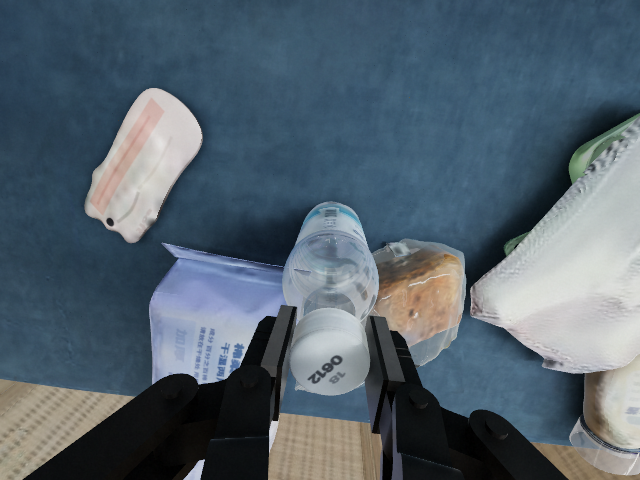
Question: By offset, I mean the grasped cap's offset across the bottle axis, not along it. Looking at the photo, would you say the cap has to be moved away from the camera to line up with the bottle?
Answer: Yes
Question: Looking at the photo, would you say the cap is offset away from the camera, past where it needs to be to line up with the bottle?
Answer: No
